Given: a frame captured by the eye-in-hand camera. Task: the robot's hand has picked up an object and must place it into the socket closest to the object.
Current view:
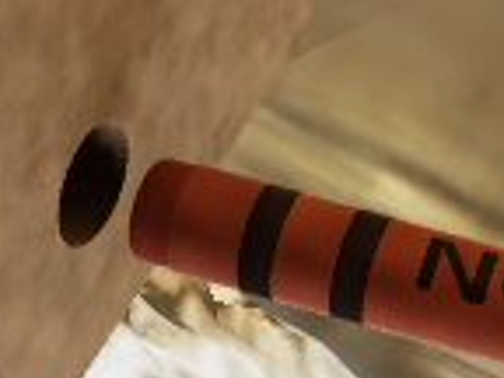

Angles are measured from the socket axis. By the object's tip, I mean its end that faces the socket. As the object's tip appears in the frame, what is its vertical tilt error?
Tip tilted down
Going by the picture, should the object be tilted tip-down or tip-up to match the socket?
tip-up
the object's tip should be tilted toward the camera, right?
no
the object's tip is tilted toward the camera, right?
yes
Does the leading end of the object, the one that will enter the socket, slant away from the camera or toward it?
toward
